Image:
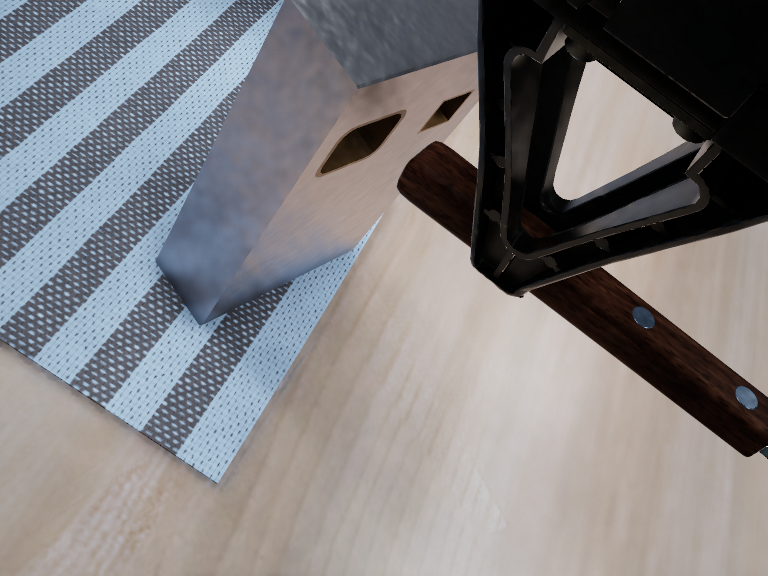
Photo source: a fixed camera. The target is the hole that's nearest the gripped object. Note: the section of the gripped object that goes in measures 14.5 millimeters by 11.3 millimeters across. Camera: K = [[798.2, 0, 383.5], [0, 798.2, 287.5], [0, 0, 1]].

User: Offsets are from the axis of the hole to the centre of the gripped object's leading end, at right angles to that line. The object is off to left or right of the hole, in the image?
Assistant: Right

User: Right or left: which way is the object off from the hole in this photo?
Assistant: It's off to the right.

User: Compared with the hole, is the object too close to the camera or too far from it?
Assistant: Too far

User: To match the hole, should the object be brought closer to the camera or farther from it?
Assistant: Closer

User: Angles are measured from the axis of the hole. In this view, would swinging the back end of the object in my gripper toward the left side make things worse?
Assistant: No

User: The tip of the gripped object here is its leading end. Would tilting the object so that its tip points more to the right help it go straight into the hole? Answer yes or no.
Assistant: yes

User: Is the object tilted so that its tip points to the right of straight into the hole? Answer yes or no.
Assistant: no
